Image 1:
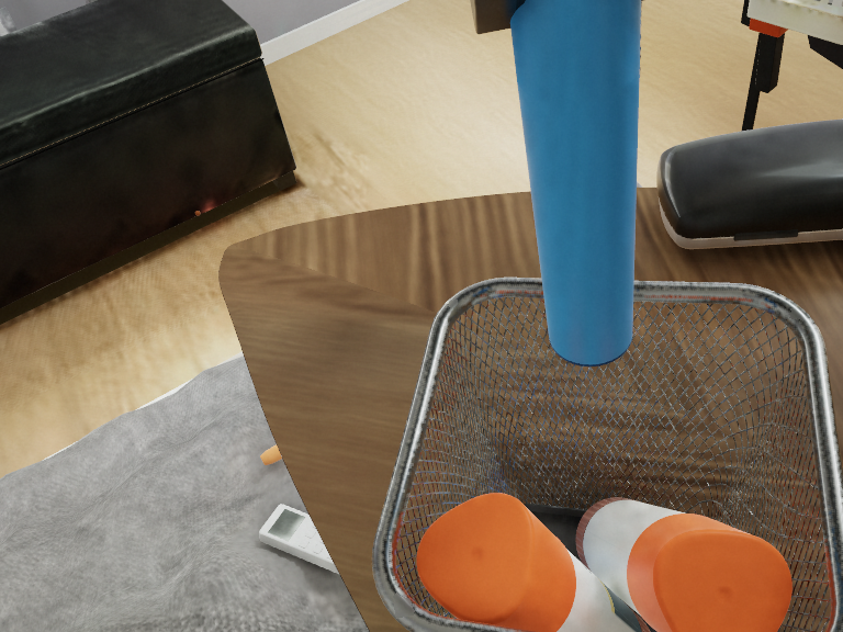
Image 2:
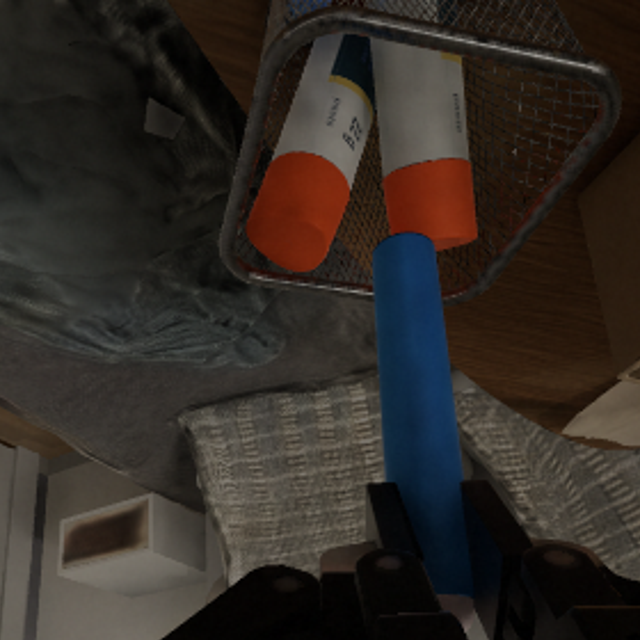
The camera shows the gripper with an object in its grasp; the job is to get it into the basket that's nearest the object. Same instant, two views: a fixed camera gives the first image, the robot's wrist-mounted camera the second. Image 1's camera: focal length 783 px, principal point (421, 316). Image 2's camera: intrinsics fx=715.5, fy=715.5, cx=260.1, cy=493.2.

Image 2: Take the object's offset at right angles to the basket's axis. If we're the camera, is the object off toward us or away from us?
toward us
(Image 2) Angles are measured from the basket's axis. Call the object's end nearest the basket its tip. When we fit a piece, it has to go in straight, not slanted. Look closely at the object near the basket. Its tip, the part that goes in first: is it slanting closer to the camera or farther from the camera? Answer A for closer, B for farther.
B
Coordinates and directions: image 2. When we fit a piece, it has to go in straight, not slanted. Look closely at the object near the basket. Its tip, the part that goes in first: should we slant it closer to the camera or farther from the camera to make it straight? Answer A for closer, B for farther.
A
